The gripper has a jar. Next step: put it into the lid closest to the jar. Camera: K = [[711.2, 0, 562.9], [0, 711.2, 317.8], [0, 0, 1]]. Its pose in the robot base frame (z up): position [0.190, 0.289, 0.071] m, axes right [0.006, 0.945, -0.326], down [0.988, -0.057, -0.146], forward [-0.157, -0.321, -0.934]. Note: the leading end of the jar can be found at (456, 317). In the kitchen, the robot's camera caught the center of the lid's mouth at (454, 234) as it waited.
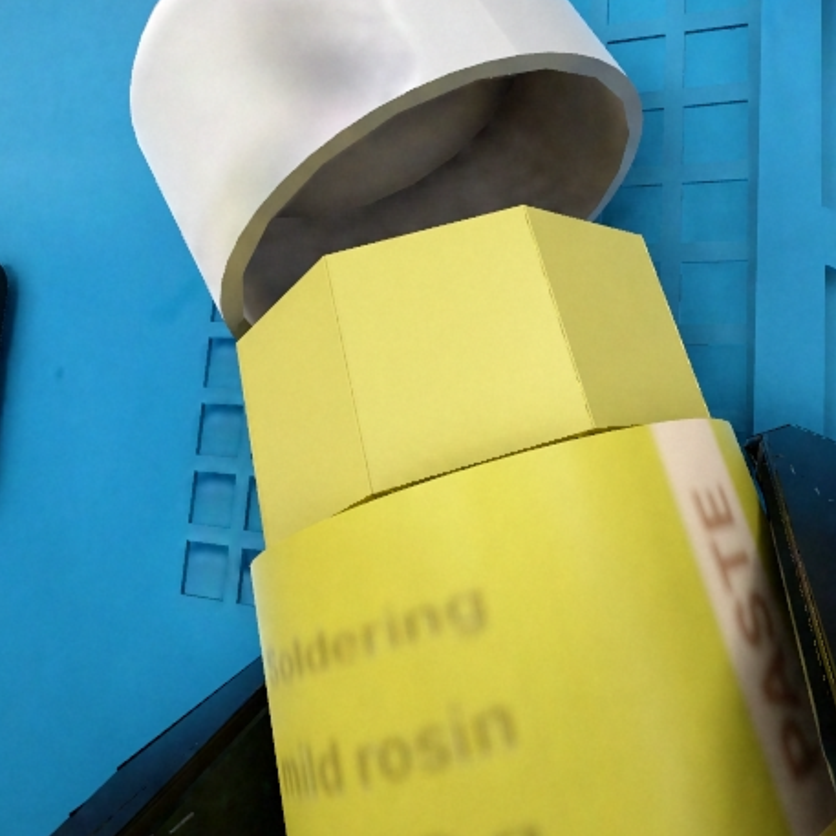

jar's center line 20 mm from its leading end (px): (527, 586)
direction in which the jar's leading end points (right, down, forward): [-0.29, -0.90, 0.34]
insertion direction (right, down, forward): [-0.52, -0.80, 0.28]
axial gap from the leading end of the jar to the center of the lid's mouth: 0.54 cm
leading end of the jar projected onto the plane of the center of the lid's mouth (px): (423, 262)
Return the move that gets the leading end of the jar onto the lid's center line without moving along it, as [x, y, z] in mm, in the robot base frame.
[-1.9, 2.9, 0.5]
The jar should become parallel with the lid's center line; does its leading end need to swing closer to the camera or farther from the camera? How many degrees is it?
2 deg closer
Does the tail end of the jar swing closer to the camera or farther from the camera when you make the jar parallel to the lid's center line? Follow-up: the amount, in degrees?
2 deg farther
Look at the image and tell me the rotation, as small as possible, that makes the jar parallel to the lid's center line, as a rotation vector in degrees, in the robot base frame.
[-3, 6, 13]
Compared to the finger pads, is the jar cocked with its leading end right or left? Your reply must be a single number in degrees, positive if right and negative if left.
+1
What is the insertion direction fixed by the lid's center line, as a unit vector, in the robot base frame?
[-0.84, -0.54, 0.02]
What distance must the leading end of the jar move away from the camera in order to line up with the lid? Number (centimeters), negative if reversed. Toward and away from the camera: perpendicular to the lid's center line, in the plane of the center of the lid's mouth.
-0.15
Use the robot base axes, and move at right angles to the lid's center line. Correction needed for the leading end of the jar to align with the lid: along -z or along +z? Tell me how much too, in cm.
0.05 cm +z
